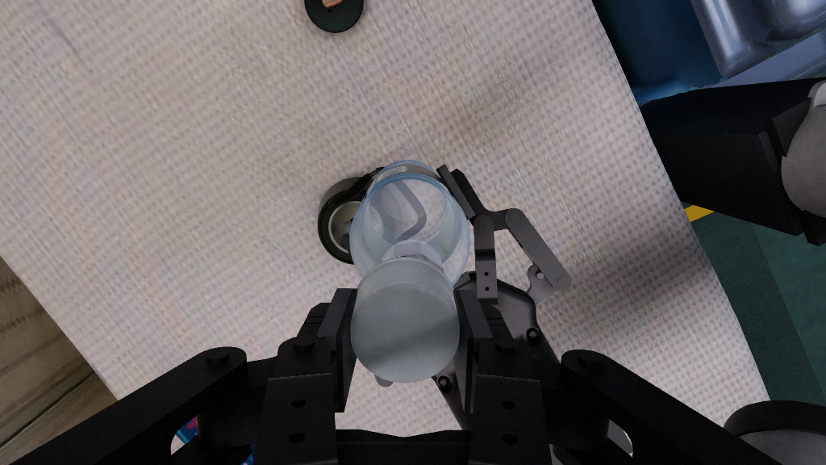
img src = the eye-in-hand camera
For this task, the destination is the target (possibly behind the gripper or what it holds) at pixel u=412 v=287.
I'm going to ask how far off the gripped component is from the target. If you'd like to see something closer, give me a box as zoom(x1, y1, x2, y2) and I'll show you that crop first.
zoom(310, 200, 470, 360)
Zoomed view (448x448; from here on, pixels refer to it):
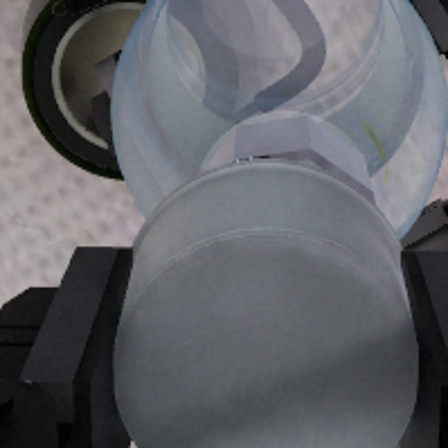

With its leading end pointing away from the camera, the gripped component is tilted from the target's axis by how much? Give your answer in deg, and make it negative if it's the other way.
-1

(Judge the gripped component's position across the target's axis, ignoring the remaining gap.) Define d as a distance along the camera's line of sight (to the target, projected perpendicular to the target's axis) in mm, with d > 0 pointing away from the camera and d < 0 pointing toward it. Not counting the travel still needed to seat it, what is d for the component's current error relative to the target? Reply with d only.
-1.7

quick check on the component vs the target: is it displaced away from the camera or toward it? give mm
toward the camera, 1.7 mm
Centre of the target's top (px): (287, 243)
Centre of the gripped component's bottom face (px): (266, 295)
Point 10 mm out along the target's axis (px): (288, 271)
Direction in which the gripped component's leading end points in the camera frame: [-0.01, -0.25, 0.97]
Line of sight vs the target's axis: 20°
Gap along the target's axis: 21.5 mm
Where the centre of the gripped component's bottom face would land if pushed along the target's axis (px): (266, 232)
